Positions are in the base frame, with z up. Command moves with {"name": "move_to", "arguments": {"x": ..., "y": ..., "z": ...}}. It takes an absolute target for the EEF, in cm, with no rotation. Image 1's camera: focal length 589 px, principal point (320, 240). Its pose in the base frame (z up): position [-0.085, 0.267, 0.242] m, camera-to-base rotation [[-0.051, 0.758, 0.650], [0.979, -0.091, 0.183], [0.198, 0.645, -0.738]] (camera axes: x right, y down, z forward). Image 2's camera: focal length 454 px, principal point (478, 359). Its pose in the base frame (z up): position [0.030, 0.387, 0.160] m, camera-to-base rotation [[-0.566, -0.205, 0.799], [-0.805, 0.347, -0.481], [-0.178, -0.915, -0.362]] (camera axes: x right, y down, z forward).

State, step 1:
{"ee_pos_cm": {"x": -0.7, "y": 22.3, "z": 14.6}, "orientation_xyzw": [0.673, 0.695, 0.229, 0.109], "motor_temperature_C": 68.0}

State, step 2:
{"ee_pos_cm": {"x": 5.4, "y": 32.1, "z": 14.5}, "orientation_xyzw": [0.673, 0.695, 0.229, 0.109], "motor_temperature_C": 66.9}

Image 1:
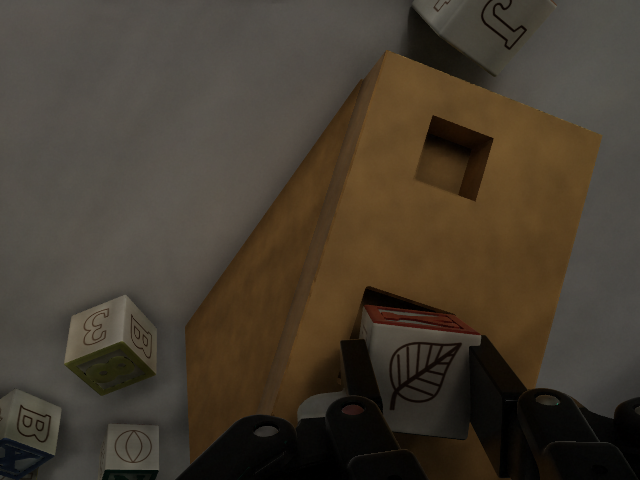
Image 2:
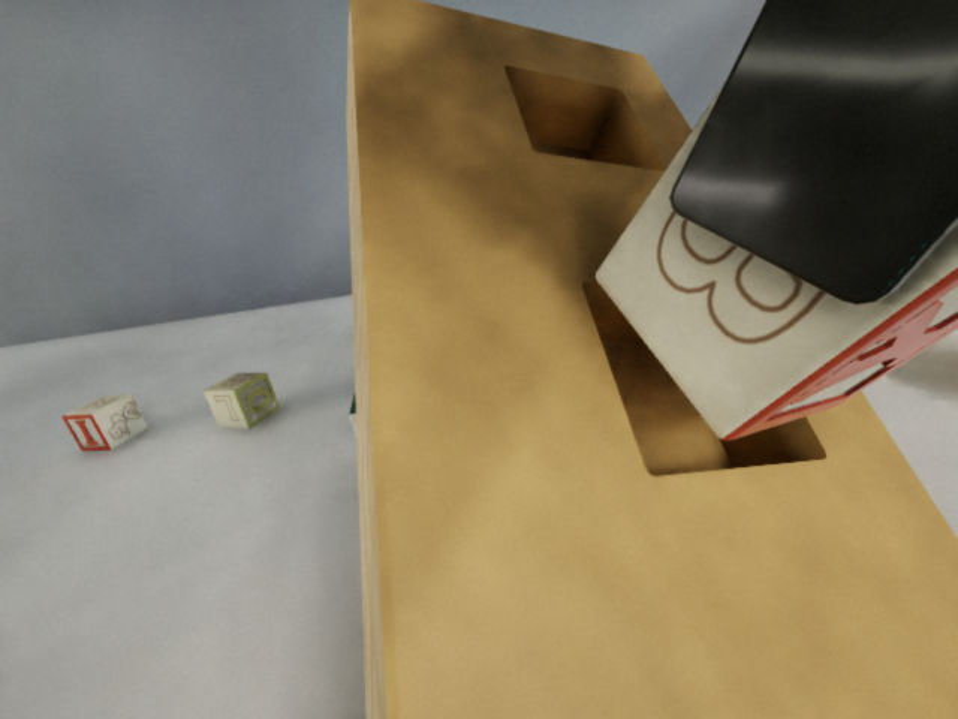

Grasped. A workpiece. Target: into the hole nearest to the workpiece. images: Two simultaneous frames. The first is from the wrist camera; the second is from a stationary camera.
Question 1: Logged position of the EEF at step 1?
{"x": -0.7, "y": 22.3, "z": 14.6}
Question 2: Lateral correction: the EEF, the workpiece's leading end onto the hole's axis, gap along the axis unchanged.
{"name": "move_to", "arguments": {"x": 5.3, "y": 32.1, "z": 14.4}}
